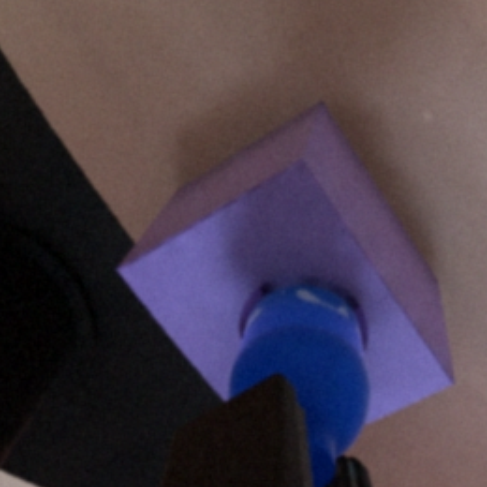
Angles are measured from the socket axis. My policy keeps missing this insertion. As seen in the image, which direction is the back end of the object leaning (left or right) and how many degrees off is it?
Right, 4 degrees
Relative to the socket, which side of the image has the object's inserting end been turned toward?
Left
